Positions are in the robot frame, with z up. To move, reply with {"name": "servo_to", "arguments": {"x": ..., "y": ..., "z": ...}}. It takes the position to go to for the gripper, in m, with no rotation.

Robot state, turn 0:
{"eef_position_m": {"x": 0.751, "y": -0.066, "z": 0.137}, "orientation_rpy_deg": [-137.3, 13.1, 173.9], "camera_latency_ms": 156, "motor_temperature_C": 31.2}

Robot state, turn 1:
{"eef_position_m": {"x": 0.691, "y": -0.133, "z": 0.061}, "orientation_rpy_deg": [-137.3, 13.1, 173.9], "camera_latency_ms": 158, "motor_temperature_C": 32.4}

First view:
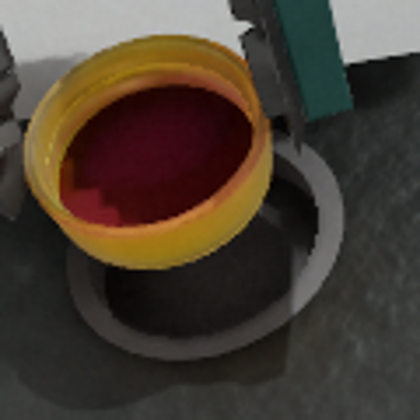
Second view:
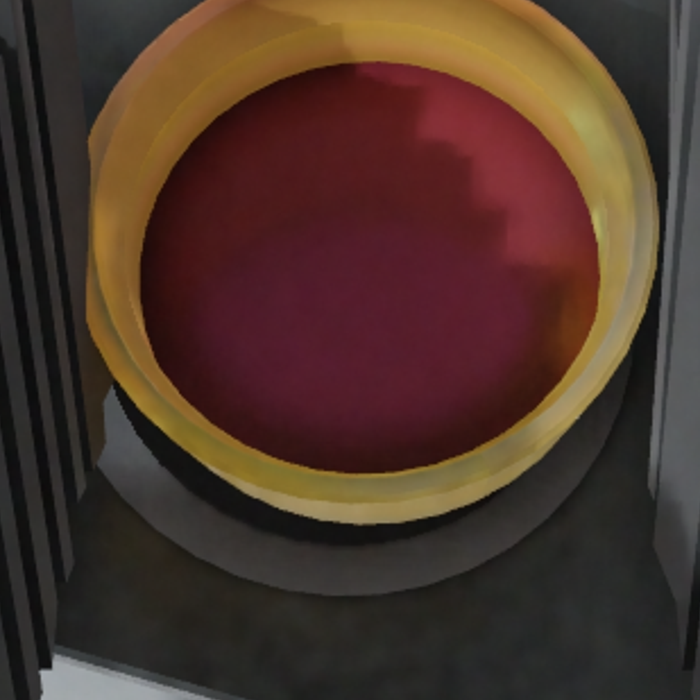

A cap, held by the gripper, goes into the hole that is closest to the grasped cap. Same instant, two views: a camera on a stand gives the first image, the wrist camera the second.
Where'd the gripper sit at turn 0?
{"x": 0.751, "y": -0.066, "z": 0.137}
